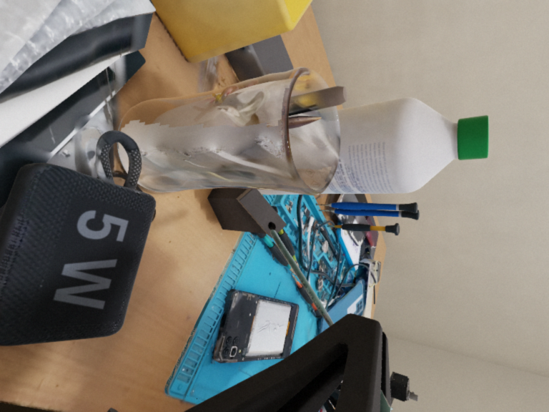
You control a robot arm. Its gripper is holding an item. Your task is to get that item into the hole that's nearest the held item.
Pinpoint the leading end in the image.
(272, 231)
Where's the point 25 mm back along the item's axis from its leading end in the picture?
(281, 246)
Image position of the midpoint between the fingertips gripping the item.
(368, 324)
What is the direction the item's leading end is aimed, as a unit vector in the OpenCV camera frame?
[-0.25, -0.32, 0.91]
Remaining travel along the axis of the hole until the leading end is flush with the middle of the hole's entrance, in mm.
Unclear at this size: about 18 to 44 mm. A closer look would help.
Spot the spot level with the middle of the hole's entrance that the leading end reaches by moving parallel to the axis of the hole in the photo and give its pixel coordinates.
(264, 226)
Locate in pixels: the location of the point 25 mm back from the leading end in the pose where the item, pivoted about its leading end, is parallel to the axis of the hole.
(280, 237)
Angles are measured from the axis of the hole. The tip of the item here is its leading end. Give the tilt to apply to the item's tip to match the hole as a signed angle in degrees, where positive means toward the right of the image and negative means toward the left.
+2°
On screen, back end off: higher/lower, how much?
Lower, 14°
